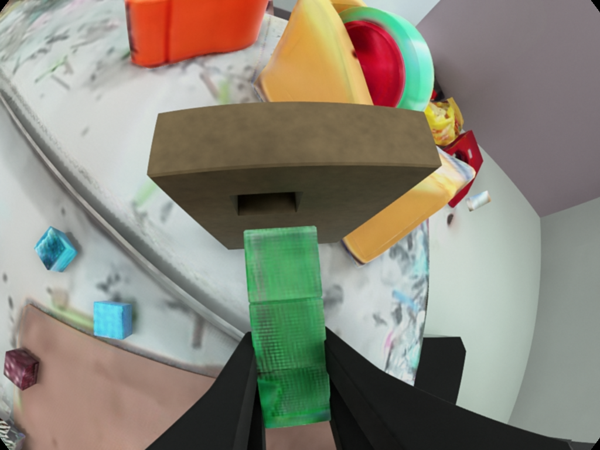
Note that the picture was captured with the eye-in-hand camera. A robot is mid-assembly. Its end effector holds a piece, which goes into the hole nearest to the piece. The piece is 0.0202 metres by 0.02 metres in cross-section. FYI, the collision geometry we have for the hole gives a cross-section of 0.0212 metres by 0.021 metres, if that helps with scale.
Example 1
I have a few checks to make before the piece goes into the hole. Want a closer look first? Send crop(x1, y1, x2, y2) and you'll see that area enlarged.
crop(70, 90, 430, 450)
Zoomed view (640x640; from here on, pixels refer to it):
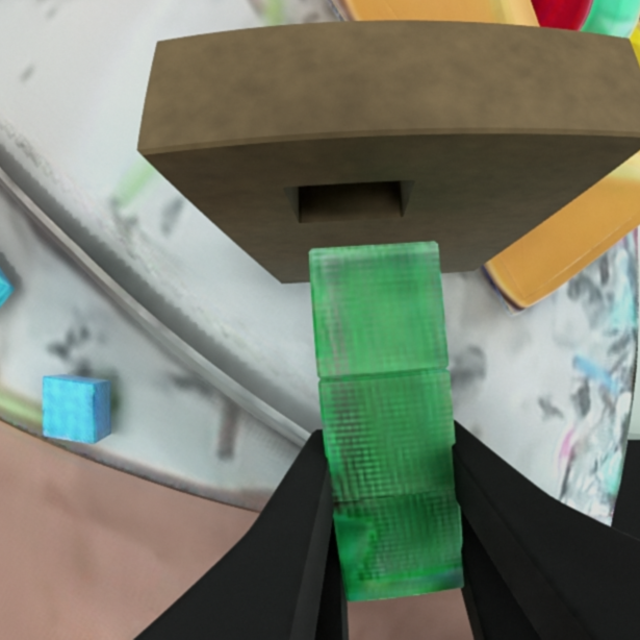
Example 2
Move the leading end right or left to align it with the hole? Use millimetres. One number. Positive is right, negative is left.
-3.1
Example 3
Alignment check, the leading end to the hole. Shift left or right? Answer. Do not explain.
Left
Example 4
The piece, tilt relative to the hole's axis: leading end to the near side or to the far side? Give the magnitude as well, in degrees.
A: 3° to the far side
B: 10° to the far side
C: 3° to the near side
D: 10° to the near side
C
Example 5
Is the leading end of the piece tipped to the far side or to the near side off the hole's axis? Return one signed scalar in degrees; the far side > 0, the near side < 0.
-3
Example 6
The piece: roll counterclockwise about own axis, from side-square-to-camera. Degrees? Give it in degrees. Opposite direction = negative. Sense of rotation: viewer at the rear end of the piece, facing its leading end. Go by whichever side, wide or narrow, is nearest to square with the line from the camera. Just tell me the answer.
-3
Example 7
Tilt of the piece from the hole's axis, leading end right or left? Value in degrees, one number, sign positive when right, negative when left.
0
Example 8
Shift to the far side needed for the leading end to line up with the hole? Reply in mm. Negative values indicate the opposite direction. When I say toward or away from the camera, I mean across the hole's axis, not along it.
-0.2
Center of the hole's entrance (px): (350, 203)
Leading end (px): (370, 254)
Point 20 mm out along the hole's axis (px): (357, 315)
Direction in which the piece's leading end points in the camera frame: [-0.08, -0.98, 0.18]
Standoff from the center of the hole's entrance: 9.4 mm
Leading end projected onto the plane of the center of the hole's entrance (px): (367, 203)
